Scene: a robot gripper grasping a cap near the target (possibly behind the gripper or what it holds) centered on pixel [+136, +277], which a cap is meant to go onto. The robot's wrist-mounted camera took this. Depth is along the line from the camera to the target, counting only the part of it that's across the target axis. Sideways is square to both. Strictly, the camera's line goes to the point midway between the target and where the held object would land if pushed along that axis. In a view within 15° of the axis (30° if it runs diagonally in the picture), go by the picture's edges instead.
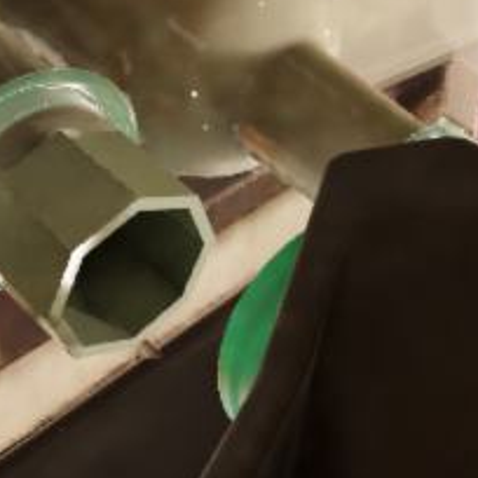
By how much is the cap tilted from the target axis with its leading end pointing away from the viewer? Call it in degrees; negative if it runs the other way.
17

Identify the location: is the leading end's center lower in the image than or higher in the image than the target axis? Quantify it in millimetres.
higher, 9.0 mm
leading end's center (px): (340, 330)
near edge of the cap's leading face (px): (267, 257)
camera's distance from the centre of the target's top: 11.6 cm
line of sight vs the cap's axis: 48°
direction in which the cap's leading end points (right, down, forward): [-0.58, -0.48, 0.66]
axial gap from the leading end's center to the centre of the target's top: 20.7 mm
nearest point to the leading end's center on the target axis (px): (276, 405)
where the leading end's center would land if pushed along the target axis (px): (196, 208)
